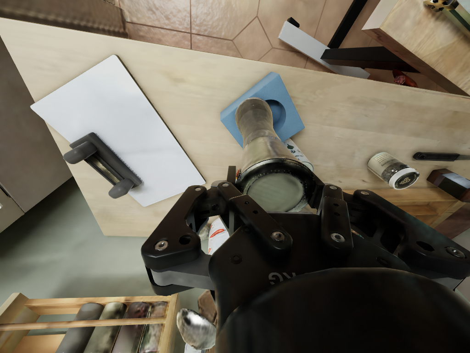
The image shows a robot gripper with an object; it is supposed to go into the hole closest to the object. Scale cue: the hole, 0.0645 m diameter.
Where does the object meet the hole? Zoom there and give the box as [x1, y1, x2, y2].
[160, 20, 350, 210]
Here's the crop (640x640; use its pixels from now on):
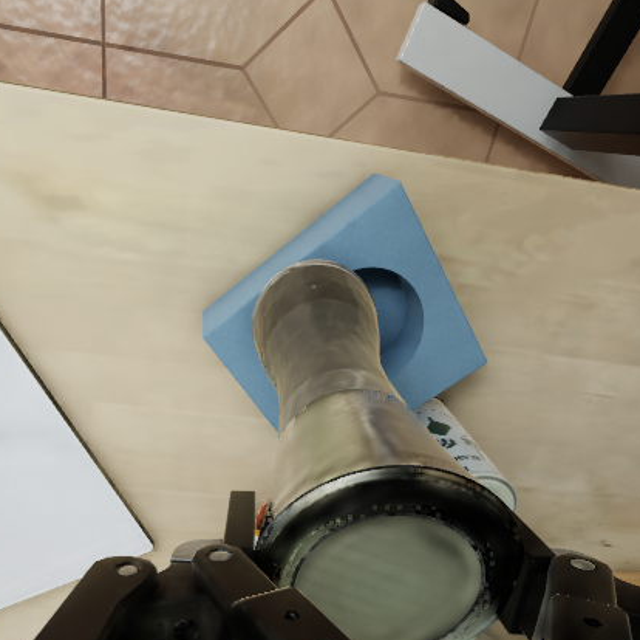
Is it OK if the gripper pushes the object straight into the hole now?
No. Tilt the object's tail end 4 deg to the right, pivoting on its leading end. Shift the object 30.7 mm to the right and 7.5 mm toward the bottom of the picture. Then slide it straight in.
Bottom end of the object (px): (313, 327)
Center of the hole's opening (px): (365, 331)
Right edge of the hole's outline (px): (423, 330)
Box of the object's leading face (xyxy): [251, 259, 376, 386]
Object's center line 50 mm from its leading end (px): (323, 364)
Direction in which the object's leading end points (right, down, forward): [0.01, -0.60, 0.80]
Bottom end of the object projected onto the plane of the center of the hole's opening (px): (309, 318)
